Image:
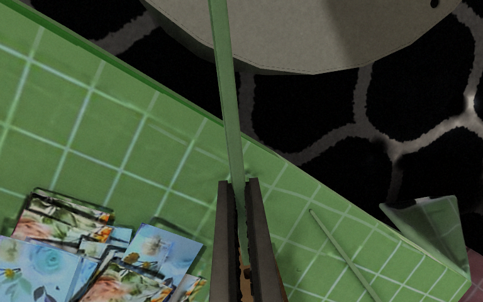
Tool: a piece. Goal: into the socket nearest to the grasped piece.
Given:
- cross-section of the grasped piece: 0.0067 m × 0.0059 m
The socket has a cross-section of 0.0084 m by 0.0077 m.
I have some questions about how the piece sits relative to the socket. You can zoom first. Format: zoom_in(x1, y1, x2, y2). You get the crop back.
zoom_in(200, 202, 300, 302)
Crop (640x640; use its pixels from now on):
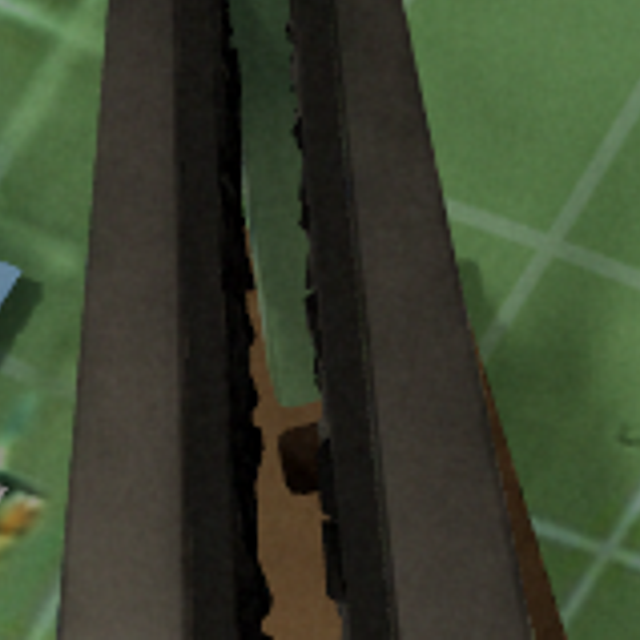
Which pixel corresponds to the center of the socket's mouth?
(316, 456)
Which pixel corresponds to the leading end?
(303, 378)
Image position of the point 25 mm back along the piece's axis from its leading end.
(290, 264)
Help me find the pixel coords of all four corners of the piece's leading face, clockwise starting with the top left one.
(265, 360), (327, 342), (343, 397), (279, 415)
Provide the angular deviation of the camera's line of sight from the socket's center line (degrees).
19
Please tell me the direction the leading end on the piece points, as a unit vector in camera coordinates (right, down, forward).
[0.06, 0.71, 0.70]
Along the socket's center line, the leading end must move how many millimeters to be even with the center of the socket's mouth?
31.2 mm
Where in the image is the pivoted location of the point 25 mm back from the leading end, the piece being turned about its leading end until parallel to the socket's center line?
(294, 273)
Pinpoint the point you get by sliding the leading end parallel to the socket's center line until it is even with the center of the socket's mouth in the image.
(313, 481)
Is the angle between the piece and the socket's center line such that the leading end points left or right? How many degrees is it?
1° right
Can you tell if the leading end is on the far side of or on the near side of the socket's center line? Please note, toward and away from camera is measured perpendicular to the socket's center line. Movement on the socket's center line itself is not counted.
near side
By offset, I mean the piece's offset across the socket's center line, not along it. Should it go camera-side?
No.
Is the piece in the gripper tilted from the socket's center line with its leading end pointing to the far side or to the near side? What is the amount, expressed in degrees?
2° to the near side
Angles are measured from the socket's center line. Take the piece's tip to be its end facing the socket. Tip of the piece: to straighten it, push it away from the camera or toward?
Away
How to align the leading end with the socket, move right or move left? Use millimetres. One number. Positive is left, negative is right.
-0.6
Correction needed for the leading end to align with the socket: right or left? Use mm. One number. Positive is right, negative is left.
0.6
